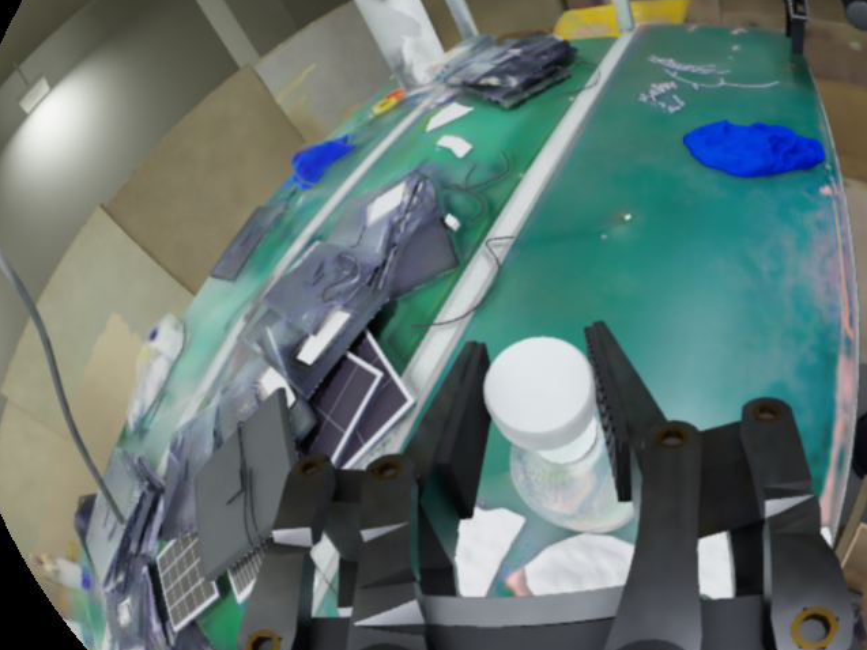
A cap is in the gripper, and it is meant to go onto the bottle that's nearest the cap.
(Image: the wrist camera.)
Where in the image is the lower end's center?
(544, 402)

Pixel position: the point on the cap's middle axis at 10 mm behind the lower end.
(540, 391)

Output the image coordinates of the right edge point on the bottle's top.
(596, 427)

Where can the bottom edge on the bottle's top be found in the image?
(564, 463)

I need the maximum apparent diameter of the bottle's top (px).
66

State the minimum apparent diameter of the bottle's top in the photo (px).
61

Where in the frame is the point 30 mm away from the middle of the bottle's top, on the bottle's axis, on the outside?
(546, 411)

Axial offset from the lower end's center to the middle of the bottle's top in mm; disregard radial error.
46.4 mm

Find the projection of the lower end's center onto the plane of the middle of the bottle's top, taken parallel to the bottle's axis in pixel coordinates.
(570, 435)

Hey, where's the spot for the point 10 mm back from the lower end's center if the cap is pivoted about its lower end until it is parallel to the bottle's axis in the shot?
(536, 392)

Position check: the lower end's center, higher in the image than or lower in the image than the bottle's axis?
Lower

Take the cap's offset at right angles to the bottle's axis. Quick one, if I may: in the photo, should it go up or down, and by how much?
Up, 2.3 mm

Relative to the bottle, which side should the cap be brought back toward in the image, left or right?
Left

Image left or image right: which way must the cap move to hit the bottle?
Image left

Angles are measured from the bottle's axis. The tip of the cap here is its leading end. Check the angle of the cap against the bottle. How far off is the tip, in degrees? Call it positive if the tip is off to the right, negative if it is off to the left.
-8°

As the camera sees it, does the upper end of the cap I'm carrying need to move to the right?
No

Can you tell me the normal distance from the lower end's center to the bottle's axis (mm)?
3.9
